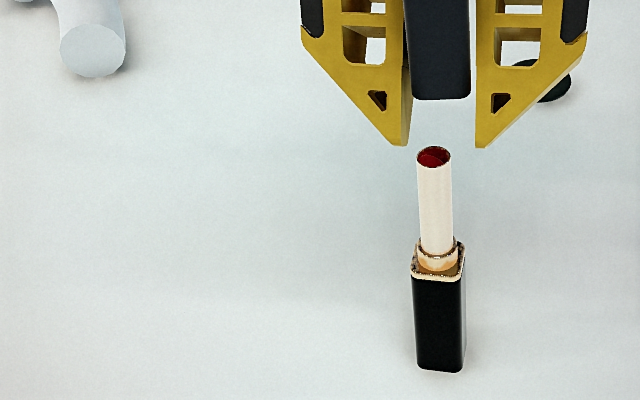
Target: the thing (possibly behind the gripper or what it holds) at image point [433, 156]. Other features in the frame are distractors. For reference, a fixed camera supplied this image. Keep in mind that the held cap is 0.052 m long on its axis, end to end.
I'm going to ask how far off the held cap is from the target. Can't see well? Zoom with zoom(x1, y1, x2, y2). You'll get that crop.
zoom(310, 0, 580, 270)
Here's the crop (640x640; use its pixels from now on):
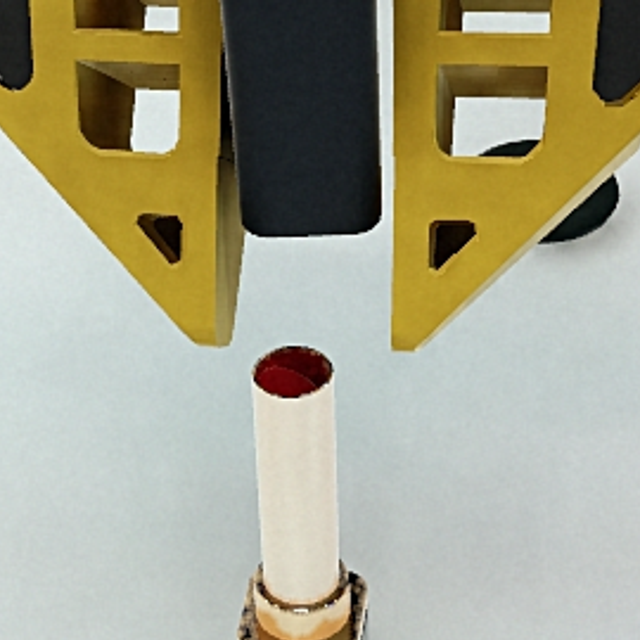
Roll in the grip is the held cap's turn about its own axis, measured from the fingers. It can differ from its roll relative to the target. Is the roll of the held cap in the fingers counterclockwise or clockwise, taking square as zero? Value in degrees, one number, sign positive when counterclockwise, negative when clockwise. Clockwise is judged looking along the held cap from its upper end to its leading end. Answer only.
+6
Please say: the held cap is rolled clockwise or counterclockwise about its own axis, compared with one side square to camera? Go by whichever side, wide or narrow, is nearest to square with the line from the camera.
clockwise
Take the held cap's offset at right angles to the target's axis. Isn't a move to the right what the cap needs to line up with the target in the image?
No
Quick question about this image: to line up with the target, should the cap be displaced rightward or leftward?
It should be displaced leftward.
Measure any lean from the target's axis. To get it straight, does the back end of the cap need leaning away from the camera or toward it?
Away from the camera
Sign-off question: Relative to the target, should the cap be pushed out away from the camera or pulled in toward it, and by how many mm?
In toward the camera, 3 mm
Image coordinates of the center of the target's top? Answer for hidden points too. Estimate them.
[292, 371]
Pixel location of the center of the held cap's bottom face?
[311, 185]
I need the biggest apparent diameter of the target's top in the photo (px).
83 px
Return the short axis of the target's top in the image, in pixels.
54 px
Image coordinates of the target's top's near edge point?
[293, 398]
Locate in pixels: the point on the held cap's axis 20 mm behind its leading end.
[302, 45]
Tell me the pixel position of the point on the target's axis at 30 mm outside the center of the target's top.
[282, 152]
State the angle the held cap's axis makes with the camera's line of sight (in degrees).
44 deg
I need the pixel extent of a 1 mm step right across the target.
9.0
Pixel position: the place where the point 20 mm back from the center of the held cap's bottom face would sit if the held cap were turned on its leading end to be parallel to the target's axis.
[305, 24]
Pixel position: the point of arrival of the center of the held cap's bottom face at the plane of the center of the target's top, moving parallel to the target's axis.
[316, 353]
